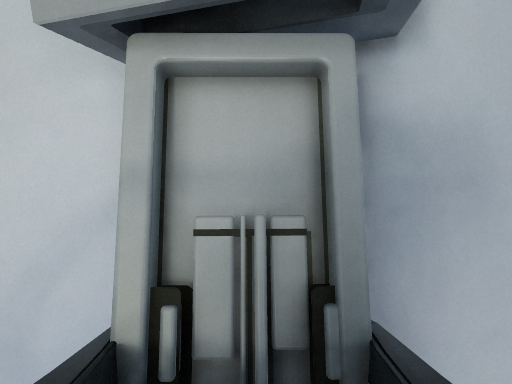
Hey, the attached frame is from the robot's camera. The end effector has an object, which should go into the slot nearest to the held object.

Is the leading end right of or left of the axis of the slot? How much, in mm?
left, 0.3 mm

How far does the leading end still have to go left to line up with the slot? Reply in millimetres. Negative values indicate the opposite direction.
-0.3

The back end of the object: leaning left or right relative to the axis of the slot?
left

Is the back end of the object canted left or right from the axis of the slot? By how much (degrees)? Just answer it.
left, 5°

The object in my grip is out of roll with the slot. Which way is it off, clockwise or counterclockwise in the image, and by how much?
Clockwise, by 11°.

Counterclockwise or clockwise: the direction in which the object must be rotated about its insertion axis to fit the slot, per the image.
counterclockwise

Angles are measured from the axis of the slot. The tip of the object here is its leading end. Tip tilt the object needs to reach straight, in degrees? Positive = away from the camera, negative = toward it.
-15°

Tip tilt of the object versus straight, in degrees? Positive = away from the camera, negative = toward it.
+15°

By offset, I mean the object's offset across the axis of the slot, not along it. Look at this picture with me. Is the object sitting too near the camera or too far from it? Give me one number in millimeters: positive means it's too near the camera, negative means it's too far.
-8.5 mm

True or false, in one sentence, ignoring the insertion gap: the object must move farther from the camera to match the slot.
False, it must not move farther from the camera.
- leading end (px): [242, 50]
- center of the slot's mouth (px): [240, 18]
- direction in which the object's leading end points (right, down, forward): [-0.01, -0.98, 0.17]
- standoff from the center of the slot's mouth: 5.5 mm
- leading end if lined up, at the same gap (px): [242, 40]
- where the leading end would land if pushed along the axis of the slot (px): [239, 29]
